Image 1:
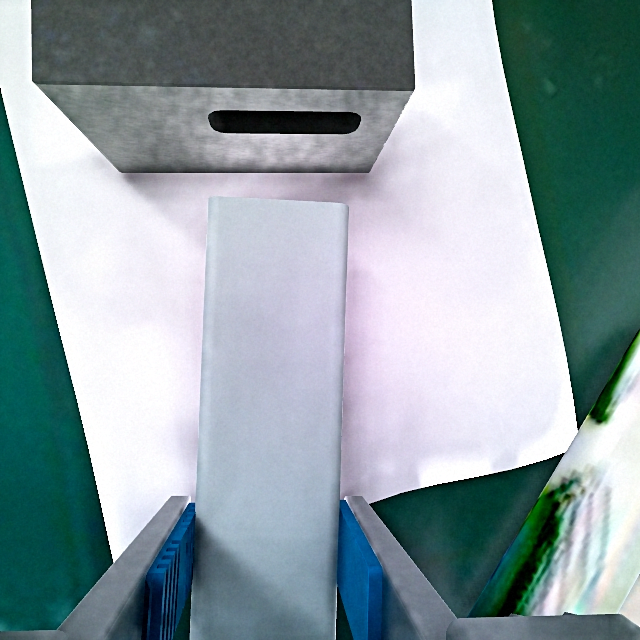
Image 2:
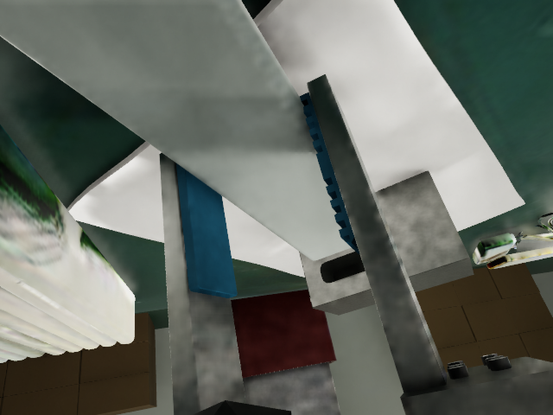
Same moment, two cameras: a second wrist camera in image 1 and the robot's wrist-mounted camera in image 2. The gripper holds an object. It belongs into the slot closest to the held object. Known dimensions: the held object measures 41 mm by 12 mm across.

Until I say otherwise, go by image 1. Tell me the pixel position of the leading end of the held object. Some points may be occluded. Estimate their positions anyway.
(279, 205)

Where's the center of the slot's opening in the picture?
(285, 123)

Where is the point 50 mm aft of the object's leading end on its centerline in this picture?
(273, 375)

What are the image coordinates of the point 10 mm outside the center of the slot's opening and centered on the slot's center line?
(286, 158)

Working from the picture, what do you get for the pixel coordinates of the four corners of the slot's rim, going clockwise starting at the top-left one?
(205, 109), (364, 112), (355, 134), (212, 133)

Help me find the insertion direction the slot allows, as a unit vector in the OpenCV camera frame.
[-0.04, -1.00, 0.04]

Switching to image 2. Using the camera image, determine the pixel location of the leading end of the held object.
(341, 240)

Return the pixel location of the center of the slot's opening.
(353, 263)

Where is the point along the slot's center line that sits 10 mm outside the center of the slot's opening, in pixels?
(347, 259)

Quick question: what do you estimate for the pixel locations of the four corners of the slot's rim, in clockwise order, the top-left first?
(318, 264), (384, 240), (391, 262), (323, 285)

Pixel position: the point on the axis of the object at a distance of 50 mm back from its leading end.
(308, 206)

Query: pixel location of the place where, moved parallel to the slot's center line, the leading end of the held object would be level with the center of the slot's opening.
(353, 249)

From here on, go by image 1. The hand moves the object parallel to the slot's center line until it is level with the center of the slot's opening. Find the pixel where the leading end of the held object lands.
(277, 136)

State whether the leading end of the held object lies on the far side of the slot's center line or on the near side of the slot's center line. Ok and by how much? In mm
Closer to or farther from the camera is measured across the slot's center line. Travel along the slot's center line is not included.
Far side, 8.0 mm

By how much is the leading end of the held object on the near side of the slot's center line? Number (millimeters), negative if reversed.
-8.0

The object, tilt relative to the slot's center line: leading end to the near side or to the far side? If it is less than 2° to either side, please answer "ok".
ok

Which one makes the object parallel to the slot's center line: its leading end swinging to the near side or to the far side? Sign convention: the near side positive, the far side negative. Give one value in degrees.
-0.7

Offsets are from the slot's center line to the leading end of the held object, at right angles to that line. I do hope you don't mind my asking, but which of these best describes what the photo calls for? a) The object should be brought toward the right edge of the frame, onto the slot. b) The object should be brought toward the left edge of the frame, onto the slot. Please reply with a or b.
a

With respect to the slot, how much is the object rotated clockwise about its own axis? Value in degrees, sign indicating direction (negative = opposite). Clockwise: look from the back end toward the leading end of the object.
-1.2

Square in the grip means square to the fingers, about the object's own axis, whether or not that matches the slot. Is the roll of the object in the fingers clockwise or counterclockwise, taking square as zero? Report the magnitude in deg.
Counterclockwise, 2.0°
